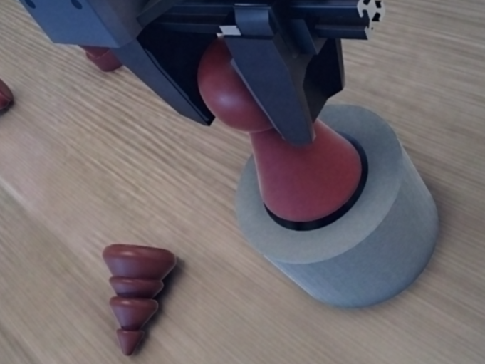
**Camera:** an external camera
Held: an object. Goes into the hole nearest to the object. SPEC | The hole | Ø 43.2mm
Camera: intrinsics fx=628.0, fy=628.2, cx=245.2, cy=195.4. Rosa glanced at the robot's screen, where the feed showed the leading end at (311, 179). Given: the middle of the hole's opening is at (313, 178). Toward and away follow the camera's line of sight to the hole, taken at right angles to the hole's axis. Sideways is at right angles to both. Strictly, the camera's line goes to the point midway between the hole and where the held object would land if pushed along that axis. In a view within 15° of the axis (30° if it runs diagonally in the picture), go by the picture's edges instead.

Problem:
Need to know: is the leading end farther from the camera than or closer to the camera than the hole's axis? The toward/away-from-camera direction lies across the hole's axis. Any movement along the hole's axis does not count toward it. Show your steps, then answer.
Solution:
Leading end at (311, 179), hole at (313, 178)
Gap along the axis ≈ 3.2 mm
Pushed straight in, it lands at (314, 183)
Its miss has a component of 4.8 px closer to the camera
Scale that way ≈ 2.08 px/mm
Offset = 4.8 / 2.08 = 2.3 mm
So: closer
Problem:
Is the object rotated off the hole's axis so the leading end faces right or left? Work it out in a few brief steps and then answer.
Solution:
Leading end at (311, 179)
10 mm back along its center line: (302, 163)
If it were straight, that would be at (300, 166)
The difference has a component of 3.7 px right
At about 2.8 px/mm, that's 3.7 / 2.8 = 1.3 mm
Its top leans asin(1.3 / 10) = 7° that way, so its leading end points left
So: left
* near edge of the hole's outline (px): (344, 214)
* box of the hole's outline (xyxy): [262, 130, 368, 230]
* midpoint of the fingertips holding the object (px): (264, 111)
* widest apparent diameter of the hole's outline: 115 px
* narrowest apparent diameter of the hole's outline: 89 px
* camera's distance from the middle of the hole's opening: 23.8 cm
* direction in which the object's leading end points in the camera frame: [0.39, 0.55, 0.74]
